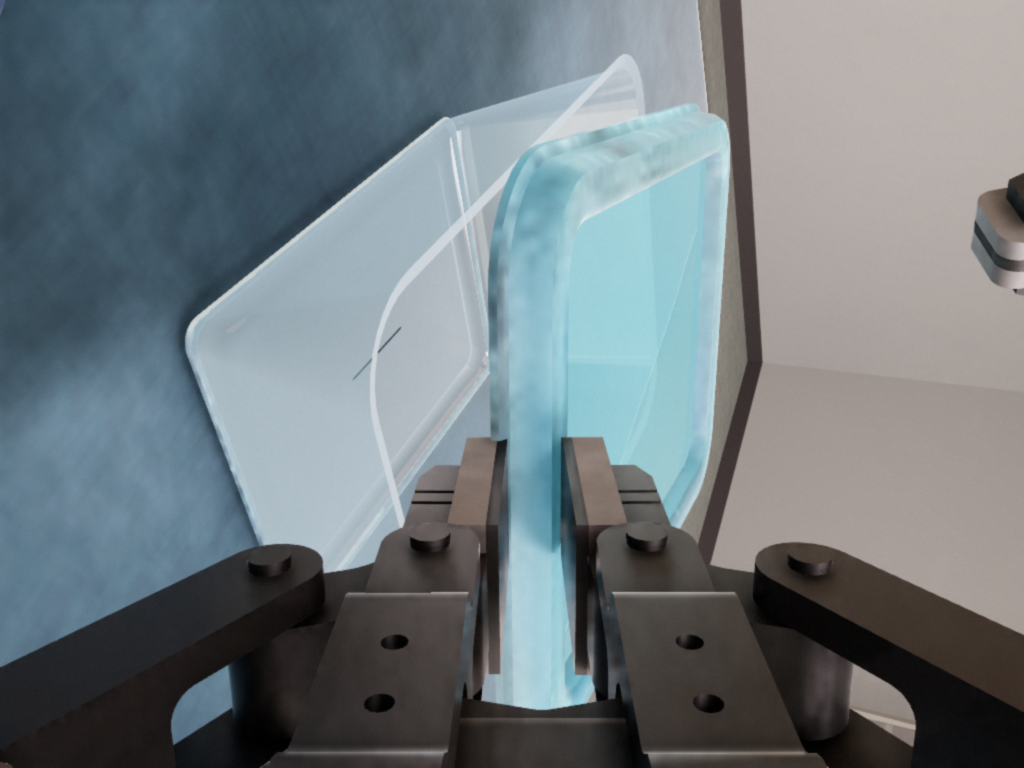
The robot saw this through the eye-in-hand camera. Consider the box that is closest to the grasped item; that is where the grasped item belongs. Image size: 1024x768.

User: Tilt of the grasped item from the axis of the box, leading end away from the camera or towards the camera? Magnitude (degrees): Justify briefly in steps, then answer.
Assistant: Leading end at (621, 375)
10 mm back along its center line: (663, 381)
If it were straight, that would be at (663, 381)
The difference has a component of 0.2 px away from the camera
At about 1.09 px/mm, that's 0.2 / 1.09 = 0.2 mm
Its rear end leans asin(0.2 / 10) = 1° that way, so its leading end points towards the camera
So: 1° towards
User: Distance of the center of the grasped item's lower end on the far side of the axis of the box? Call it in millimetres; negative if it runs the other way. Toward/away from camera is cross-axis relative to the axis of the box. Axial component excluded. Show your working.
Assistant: Leading end at (621, 375), box at (561, 376)
Gap along the axis ≈ 11.1 mm
Pushed straight on, it lands at (576, 370)
Its miss has a component of 13.8 px away from the camera
Scale that way ≈ 1.47 px/mm
Offset = 13.8 / 1.47 = 9.4 mm
So: 9.4
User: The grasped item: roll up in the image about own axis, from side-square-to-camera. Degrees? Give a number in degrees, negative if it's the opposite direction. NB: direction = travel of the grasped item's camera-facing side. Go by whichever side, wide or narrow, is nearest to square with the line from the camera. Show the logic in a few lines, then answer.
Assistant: Across its leading end, its midline runs from (614, 590) to (628, 119)
Square to the camera, that would run from (589, 620) to (652, 128)
So it's rolled about 20° down in the image
So: -20
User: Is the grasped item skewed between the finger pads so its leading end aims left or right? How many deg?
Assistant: 68° left
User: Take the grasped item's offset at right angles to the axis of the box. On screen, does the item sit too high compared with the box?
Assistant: Yes
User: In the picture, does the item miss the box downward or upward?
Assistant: It misses upward in the picture.
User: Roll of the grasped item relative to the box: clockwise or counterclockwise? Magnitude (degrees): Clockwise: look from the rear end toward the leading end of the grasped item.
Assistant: 16° clockwise
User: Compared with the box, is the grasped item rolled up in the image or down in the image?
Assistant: up
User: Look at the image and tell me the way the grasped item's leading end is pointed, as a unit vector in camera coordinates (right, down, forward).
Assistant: [-0.92, -0.12, 0.37]
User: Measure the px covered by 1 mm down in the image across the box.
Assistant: 4.4
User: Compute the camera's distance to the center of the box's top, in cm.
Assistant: 21.7 cm
